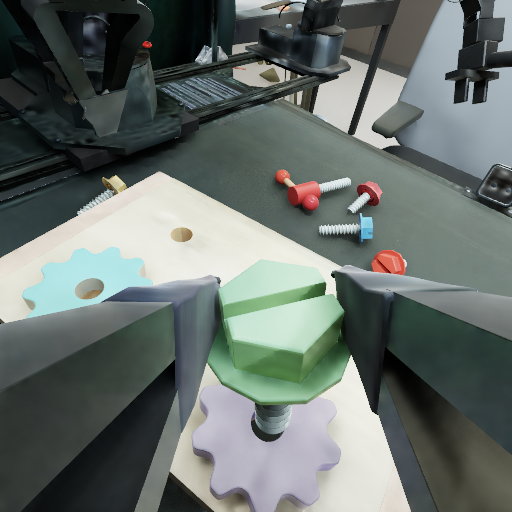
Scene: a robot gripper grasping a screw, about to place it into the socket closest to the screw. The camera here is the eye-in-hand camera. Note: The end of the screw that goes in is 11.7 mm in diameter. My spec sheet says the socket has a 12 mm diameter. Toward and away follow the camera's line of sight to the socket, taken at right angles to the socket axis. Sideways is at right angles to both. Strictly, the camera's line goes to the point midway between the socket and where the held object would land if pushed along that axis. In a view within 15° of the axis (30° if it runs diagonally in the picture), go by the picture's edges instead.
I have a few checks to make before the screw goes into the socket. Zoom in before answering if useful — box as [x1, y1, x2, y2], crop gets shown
[210, 340, 350, 480]
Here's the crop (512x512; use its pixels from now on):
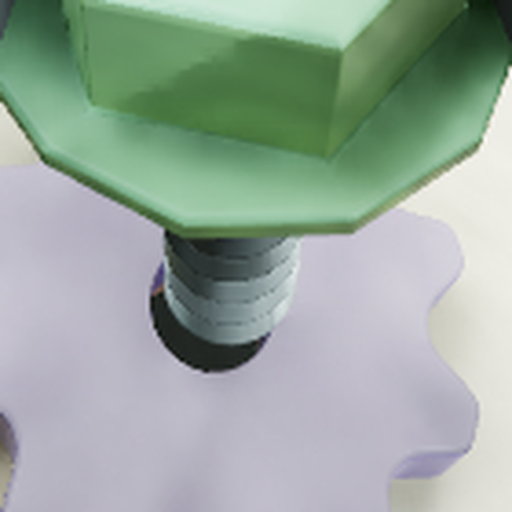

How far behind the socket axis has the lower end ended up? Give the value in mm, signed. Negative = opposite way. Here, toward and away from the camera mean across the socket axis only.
-2

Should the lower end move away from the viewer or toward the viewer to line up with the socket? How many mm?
away, 2 mm

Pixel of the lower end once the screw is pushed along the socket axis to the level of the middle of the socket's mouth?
(208, 320)

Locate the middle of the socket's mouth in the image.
(212, 303)

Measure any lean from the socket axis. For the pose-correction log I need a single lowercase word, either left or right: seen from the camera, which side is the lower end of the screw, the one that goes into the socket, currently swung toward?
right

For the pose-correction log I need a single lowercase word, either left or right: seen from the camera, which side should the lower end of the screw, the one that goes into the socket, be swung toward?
left

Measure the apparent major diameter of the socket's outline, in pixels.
134 px

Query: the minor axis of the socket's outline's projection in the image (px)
122 px

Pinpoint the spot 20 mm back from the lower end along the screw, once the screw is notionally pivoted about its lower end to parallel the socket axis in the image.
(260, 194)

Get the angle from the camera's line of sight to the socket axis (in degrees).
19.5 deg

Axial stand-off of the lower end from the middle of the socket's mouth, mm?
10 mm

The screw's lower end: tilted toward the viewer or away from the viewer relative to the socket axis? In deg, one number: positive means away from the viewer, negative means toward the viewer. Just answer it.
-1.7

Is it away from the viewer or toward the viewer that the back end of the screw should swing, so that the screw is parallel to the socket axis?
toward

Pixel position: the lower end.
(223, 283)
